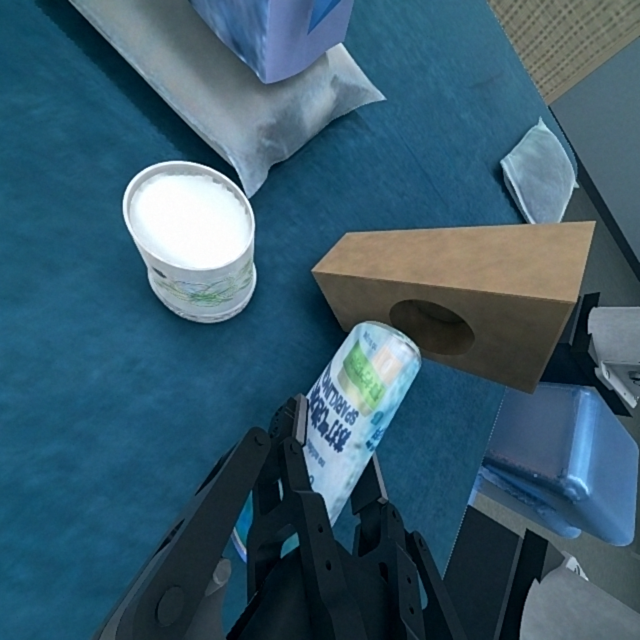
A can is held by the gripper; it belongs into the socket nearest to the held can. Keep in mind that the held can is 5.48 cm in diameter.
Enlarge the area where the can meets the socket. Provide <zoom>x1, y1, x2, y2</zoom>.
<zoom>240, 260, 510, 530</zoom>
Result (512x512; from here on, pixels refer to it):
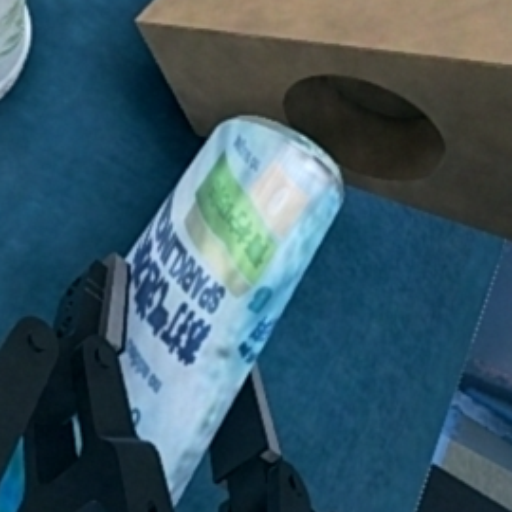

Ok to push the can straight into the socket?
No. Swing the can's tail end 6° toward the camera, pivoting on its leading end. Shift the can 18 mm right and 19 mm toward the camera. Then guide it straight in.
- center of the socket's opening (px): (355, 131)
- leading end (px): (283, 152)
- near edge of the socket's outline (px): (386, 88)
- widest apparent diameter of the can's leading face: 128 px
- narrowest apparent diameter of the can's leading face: 46 px
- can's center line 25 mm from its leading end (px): (251, 203)
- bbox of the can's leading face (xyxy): [230, 113, 343, 189]
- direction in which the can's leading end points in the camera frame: [0.58, -0.77, 0.28]
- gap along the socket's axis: 12 mm
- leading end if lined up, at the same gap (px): (341, 155)
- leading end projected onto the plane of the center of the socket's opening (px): (296, 131)
